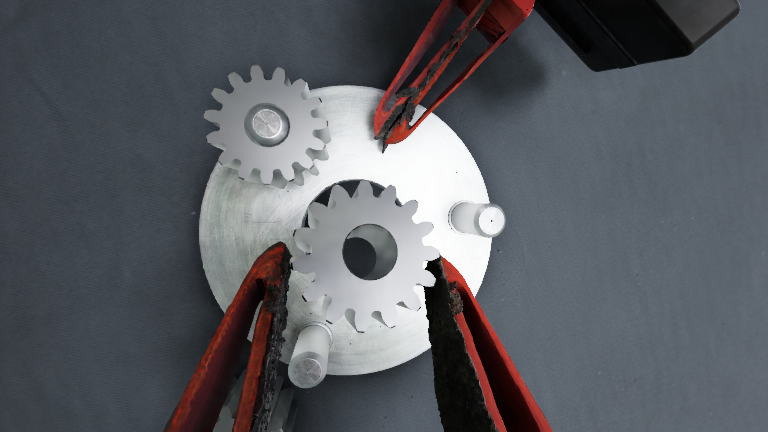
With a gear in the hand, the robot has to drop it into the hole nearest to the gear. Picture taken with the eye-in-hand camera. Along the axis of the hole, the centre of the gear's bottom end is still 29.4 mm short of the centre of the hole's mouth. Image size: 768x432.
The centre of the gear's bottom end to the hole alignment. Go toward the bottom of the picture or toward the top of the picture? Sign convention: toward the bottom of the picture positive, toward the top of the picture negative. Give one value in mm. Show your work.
Leading end at [356, 257], hole at [357, 233]
Gap along the axis ≈ 29.4 mm
Pushed straight in, it lands at [353, 245]
Its miss has a component of 12.0 px toward the bottom of the picture
Scale that way ≈ 2.11 px/mm
Offset = 12.0 / 2.11 = 5.7 mm
Answer: -5.7
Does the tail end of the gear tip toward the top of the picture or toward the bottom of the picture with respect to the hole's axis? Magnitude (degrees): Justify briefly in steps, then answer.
Leading end at [356, 257]
20 mm back along its center line: [367, 253]
If it were straight, that would be at [359, 271]
The difference has a component of 17.3 px toward the top of the picture
At about 3.38 px/mm, that's 17.3 / 3.38 = 5.1 mm
Its tail end leans asin(5.1 / 20) = 15° that way, so its leading end points toward the bottom of the picture
Answer: 15° up
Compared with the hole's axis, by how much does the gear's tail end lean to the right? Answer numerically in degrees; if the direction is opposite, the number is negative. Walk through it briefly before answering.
Leading end at [356, 257]
20 mm back along its center line: [367, 253]
If it were straight, that would be at [359, 271]
The difference has a component of 7.9 px to the right
At about 3.41 px/mm, that's 7.9 / 3.41 = 2.3 mm
Its tail end leans asin(2.3 / 20) = 7° that way, so its leading end points to the left
Answer: 7
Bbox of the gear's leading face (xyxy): [295, 201, 410, 318]
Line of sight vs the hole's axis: 7°
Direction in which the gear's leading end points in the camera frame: [-0.26, 0.22, 0.94]
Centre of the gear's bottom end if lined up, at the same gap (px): [361, 242]
